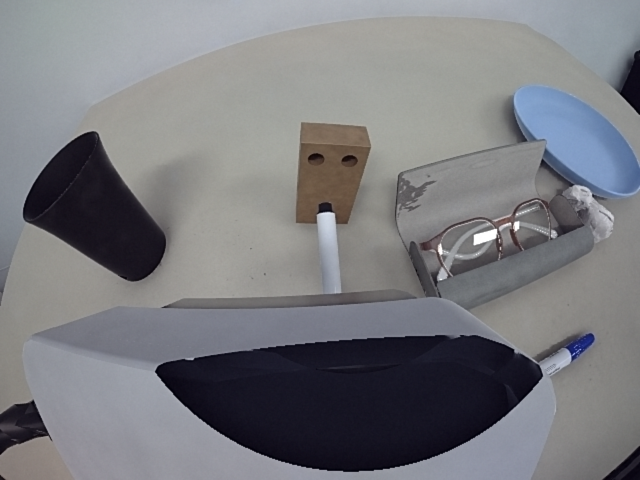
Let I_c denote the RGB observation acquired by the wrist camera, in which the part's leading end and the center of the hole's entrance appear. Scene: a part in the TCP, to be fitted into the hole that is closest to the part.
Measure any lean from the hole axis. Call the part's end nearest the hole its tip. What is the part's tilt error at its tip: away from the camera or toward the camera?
The tip is off by 22° toward the camera.

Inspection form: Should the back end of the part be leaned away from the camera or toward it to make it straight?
The back end should be leaned 22° toward the camera.

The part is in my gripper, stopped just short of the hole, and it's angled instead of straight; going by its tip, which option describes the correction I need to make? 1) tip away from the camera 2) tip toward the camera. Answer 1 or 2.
1

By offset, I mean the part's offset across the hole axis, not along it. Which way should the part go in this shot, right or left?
It should go left.

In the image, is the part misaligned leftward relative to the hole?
No

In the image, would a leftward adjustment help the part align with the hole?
Yes

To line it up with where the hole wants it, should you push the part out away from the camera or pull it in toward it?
Push out

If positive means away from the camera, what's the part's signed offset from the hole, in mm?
-2.0 mm

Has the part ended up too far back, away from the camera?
No
